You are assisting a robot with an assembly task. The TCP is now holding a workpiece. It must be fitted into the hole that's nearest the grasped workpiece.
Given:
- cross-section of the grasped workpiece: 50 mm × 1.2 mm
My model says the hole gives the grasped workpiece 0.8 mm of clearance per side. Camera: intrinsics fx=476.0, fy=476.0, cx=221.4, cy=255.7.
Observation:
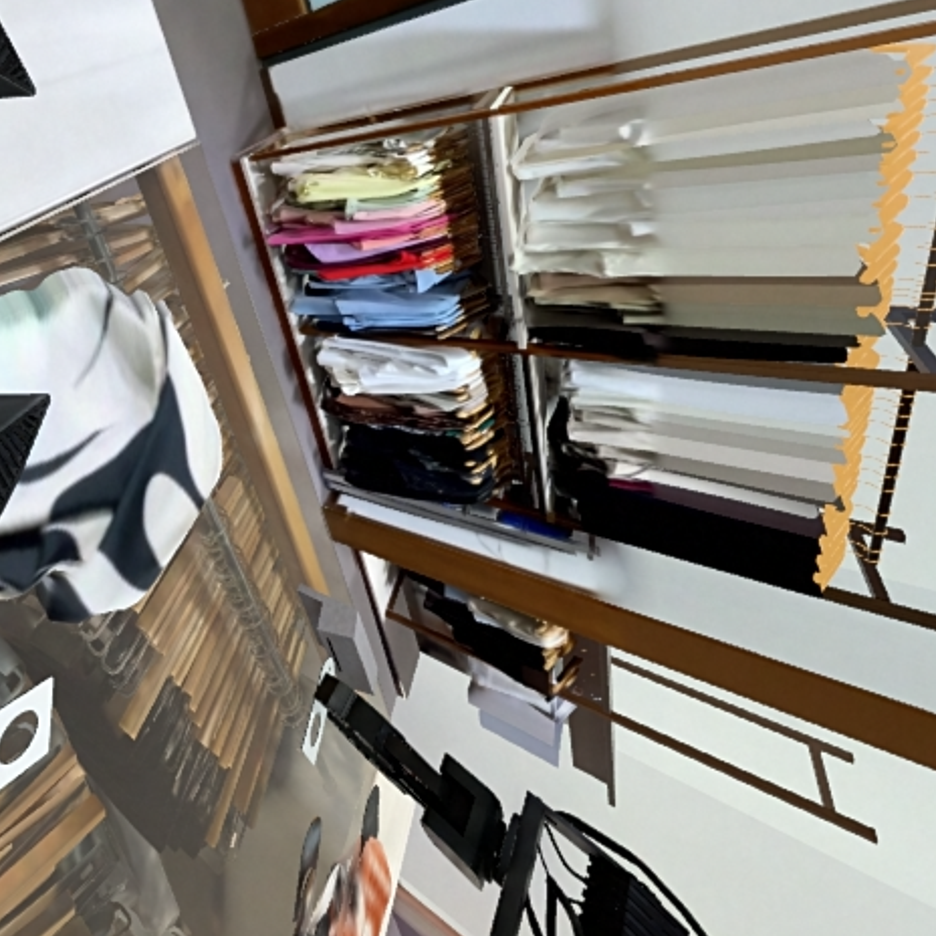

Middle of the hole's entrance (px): [334, 655]
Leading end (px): [332, 659]
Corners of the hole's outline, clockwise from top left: [327, 641], [330, 641], [340, 668], [338, 668]
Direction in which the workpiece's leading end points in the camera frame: [0.44, -0.56, 0.70]
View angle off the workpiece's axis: 76 degrees
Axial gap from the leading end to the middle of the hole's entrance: 2.4 mm
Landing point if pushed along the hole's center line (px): [332, 656]
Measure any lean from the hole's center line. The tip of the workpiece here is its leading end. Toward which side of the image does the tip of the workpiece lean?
Right
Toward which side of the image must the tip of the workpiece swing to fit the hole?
Left
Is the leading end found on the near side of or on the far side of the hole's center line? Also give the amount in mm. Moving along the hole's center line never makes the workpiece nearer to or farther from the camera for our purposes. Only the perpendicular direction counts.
Hard to tell from this view: somewhere between 2.0 mm to the near side and 17.0 mm to the far side. A closer look or another angle would help.
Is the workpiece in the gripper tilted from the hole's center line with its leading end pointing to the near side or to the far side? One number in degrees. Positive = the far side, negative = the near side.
-9
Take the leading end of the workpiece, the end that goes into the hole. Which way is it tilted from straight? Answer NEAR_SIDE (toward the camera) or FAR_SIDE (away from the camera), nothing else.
NEAR_SIDE
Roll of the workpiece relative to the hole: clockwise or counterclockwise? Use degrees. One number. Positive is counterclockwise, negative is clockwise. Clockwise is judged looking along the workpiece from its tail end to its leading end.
-2
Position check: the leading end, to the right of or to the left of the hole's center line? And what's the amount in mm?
Left, 1.7 mm
